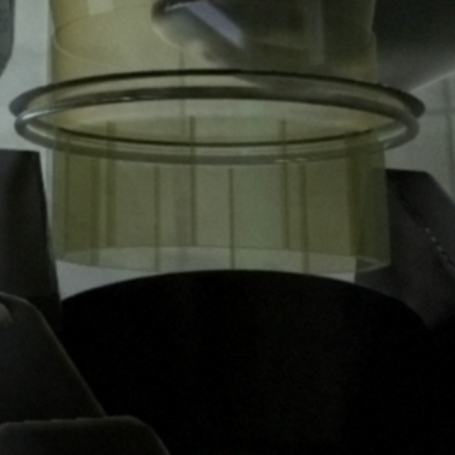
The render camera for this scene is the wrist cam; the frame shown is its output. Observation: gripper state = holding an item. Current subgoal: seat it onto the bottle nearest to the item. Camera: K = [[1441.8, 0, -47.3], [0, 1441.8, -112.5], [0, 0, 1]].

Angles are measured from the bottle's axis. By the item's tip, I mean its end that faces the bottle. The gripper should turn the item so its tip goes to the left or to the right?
So the tip goes to the right.
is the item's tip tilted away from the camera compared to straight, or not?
yes
